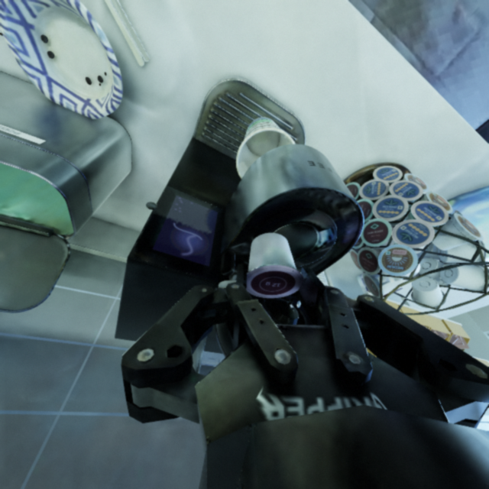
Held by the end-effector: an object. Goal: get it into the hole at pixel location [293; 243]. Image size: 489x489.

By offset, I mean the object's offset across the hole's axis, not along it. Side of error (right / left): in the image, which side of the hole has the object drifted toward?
Left
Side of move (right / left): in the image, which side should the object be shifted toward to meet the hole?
Right
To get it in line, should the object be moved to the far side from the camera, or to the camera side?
To the far side from the camera, 8.2 mm.
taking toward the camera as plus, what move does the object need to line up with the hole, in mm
-8.2 mm
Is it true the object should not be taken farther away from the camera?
No
